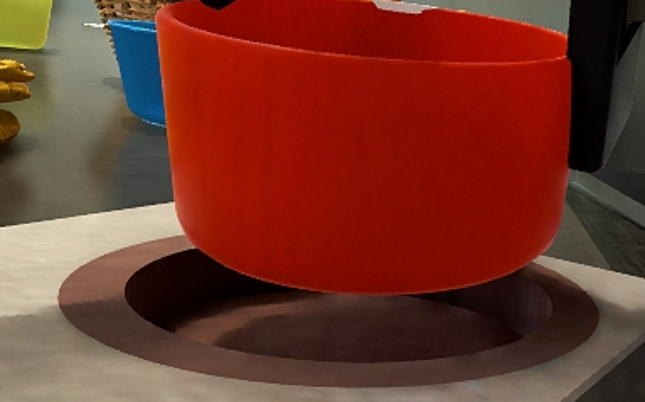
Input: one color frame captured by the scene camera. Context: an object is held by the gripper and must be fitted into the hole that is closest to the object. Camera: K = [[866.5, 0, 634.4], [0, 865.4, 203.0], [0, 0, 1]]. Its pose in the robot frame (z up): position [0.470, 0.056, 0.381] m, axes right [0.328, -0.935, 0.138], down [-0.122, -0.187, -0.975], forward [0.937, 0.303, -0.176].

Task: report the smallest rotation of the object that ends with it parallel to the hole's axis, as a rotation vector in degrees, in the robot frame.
[-2, 7, 0]

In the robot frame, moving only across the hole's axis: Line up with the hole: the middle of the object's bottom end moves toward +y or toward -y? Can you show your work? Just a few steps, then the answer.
Move to the right ≈ -3.1 mm, along [0.57, -0.82, 0.00]
Move further from the camera ≈ -7.2 mm, along [0.82, 0.57, 0.00]
y: -3.1 × -0.82 + -7.2 × 0.57 = -1.6 mm
=> -y

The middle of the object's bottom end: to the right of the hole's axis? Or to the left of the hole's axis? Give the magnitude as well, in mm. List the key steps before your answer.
Leading end at (379, 229), hole at (354, 287)
Gap along the axis ≈ 7.8 mm
Pushed straight in, it lands at (375, 275)
Its miss has a component of 20.0 px to the right
Scale that way ≈ 6.46 px/mm
Offset = 20.0 / 6.46 = 3.1 mm
=> Right, 3.1 mm

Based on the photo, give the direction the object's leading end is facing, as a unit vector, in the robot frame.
[0.13, 0.03, -0.99]

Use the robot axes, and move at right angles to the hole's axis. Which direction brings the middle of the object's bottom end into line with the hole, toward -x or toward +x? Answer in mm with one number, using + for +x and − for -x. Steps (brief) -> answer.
Move to the right ≈ -3.1 mm, along [0.57, -0.82, 0.00]
Move further from the camera ≈ -7.2 mm, along [0.82, 0.57, 0.00]
x: -3.1 × 0.57 + -7.2 × 0.82 = -7.7 mm
=> -7.7

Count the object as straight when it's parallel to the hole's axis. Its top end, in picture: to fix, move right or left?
right

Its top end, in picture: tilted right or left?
left

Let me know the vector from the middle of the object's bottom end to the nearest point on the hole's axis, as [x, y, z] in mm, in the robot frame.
[-7.7, -1.6, 0.0]

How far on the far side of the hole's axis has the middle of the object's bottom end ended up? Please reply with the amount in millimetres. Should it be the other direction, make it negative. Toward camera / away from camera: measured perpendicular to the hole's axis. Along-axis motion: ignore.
+7.2

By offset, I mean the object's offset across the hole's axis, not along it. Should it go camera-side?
Yes.

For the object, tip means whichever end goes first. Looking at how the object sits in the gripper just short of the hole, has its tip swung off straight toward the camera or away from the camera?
Its tip has swung 7° away from the camera.
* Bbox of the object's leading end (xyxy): [190, 178, 548, 301]
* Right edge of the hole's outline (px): (549, 297)
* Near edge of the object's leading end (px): (376, 302)
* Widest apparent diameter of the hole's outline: 427 px
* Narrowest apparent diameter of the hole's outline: 125 px
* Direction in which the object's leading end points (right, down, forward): [-0.12, 0.94, 0.30]
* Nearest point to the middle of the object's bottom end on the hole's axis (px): (358, 239)
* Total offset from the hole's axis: 7.8 mm
